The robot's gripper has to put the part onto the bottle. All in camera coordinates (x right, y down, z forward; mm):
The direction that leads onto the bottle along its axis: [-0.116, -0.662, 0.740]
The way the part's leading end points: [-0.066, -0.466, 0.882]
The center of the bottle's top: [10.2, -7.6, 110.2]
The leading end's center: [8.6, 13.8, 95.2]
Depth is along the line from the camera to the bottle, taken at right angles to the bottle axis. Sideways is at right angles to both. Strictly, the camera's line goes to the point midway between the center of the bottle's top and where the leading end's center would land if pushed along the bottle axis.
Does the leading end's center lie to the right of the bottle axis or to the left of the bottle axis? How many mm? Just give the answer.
5.9 mm left
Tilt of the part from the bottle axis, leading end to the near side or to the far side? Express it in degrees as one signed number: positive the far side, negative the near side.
14
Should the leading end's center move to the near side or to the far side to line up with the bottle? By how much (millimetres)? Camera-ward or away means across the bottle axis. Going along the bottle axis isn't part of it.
4.7 mm to the near side
